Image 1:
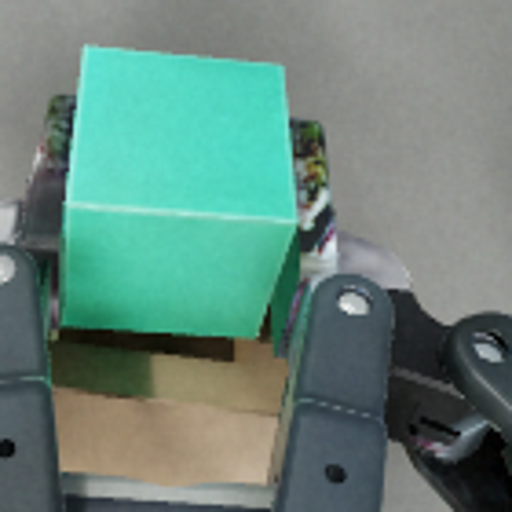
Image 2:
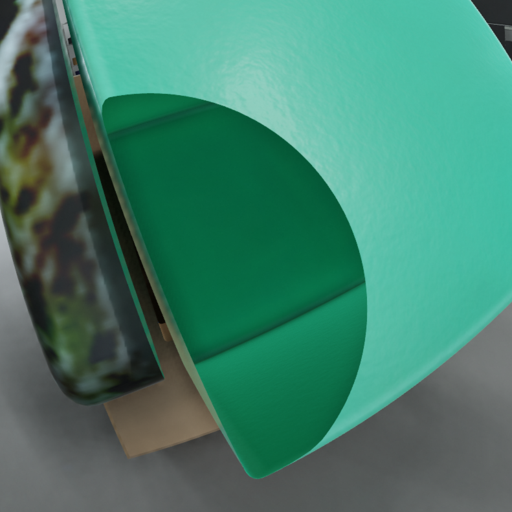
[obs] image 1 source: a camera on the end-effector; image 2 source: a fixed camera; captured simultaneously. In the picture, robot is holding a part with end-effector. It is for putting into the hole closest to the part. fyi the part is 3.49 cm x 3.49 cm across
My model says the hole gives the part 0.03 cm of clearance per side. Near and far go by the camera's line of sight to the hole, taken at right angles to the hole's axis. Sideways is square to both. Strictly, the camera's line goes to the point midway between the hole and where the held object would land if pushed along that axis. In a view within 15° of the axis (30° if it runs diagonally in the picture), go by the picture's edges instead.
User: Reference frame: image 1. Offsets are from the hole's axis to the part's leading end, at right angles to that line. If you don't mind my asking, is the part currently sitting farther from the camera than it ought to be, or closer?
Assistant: farther
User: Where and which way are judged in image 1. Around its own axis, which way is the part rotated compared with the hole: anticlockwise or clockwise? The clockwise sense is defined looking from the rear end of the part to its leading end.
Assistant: anticlockwise
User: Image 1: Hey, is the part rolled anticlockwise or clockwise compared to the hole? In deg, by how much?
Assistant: 3.9° anticlockwise
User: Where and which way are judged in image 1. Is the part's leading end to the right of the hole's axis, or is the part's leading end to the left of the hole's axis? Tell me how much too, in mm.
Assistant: 0.1 mm right
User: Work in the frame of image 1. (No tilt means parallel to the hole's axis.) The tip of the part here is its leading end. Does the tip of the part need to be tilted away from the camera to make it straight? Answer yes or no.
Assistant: no
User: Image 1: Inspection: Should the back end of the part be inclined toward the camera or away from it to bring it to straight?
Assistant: The back end should be inclined 6.7° away from the camera.
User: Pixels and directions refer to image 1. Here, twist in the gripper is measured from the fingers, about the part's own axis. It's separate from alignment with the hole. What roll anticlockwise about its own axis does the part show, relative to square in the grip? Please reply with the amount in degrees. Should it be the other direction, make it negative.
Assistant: +1.7
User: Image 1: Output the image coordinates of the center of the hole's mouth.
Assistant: [157, 275]
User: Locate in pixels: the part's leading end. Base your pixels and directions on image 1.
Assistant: [162, 252]
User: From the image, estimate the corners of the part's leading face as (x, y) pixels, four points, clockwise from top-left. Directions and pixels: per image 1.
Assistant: [77, 174], [249, 188], [256, 340], [60, 327]
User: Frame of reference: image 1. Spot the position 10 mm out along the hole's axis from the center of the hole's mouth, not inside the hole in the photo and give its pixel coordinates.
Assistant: [163, 240]
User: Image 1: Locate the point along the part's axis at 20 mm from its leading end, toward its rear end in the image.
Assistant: [173, 186]
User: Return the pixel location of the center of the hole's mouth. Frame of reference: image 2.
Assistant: [239, 196]
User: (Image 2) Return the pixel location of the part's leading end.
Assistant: [250, 205]
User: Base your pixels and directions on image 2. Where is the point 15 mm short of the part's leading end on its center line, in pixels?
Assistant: [286, 168]
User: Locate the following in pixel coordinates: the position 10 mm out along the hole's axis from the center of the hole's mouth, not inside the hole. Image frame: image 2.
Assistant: [259, 183]
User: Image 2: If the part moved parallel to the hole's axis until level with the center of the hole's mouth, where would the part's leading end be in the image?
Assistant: [242, 209]
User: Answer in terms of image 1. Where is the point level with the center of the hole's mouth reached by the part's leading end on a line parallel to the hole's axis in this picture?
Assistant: [159, 267]
